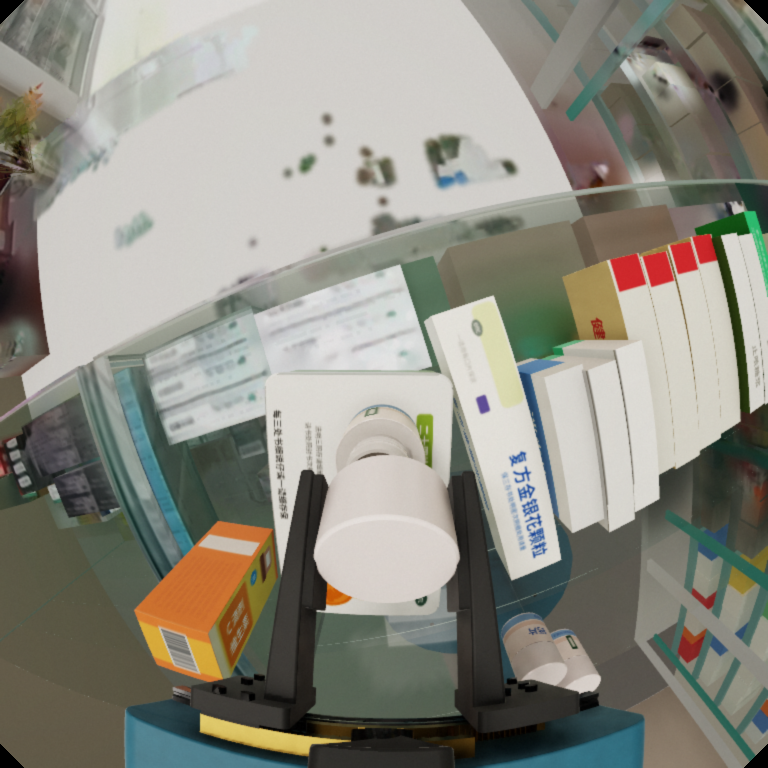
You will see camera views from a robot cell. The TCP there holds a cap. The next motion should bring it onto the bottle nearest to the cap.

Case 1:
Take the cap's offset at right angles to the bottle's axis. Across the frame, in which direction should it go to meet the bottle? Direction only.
left

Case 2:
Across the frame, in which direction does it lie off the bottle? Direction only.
right

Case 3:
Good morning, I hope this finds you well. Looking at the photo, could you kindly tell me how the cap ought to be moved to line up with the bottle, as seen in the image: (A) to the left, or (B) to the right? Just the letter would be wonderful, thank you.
A

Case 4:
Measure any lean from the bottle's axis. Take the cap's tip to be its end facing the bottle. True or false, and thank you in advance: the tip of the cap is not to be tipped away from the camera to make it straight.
False

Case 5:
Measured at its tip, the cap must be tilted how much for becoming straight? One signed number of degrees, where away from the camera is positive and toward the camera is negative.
+17.5°
